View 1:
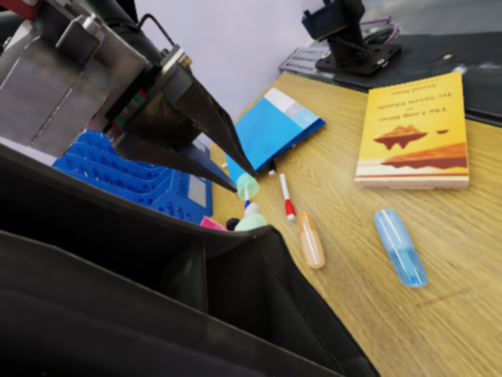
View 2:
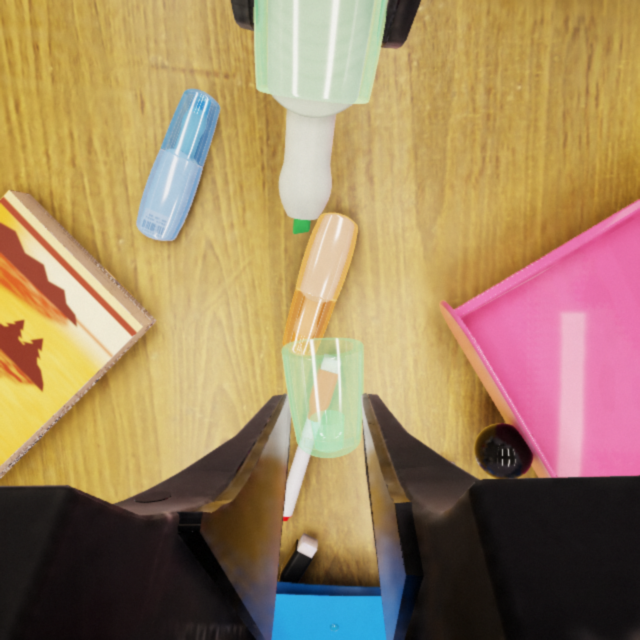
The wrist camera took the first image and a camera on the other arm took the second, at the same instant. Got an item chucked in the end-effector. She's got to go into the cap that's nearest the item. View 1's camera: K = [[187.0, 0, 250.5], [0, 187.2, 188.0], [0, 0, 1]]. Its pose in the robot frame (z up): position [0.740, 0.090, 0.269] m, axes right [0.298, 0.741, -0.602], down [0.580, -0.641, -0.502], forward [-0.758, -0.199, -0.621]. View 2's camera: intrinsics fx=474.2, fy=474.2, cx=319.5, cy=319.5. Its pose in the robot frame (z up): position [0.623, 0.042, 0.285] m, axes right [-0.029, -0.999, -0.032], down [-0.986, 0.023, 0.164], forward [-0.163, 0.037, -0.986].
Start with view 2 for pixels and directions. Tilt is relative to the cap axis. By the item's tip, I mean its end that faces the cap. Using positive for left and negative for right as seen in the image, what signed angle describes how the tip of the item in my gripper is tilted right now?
9°
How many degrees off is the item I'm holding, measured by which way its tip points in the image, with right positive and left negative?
-9°
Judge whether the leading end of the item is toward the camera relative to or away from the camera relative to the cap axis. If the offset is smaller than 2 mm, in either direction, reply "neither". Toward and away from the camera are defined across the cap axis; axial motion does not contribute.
toward
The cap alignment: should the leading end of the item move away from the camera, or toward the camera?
away
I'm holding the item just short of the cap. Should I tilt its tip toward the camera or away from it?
Toward the camera.
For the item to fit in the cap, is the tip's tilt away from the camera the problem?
Yes
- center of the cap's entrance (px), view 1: (249, 192)
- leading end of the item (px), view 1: (253, 203)
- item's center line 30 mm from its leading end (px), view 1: (250, 223)
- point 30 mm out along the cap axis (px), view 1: (255, 207)
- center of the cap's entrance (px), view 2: (322, 347)
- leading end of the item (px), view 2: (300, 234)
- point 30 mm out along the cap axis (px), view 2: (316, 250)
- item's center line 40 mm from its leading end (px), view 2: (316, 61)
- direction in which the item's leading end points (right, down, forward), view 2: [-0.11, 0.83, 0.55]
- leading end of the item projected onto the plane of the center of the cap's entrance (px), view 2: (310, 359)
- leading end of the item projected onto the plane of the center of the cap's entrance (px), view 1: (246, 185)
